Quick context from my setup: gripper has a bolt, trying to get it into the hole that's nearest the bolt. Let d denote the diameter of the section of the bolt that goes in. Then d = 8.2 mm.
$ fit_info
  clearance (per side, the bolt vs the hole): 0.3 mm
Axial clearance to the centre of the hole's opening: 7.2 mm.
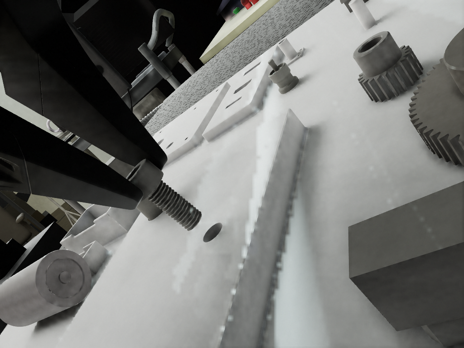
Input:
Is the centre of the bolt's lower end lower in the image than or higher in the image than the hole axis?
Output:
lower

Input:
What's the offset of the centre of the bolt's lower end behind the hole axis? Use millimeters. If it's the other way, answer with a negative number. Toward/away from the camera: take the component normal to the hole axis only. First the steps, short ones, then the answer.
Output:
Leading end at (195,221), hole at (212,232)
Gap along the axis ≈ 7.2 mm
Pushed straight in, it lands at (208,234)
Its miss has a component of 1.6 px away from the viewer
Scale that way ≈ 1.1 px/mm
Offset = 1.6 / 1.1 = 1.5 mm
Answer: 1.5

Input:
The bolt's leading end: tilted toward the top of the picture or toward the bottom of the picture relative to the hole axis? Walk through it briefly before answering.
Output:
Leading end at (195,221)
20 mm back along its center line: (152,187)
If it were straight, that would be at (156,183)
The difference has a component of 5.3 px toward the bottom of the picture
At about 2.94 px/mm, that's 5.3 / 2.94 = 1.8 mm
Its rear end leans asin(1.8 / 20) = 5° that way, so its leading end points toward the top of the picture
Answer: up

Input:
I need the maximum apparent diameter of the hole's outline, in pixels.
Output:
25

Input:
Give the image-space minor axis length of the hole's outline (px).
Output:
10
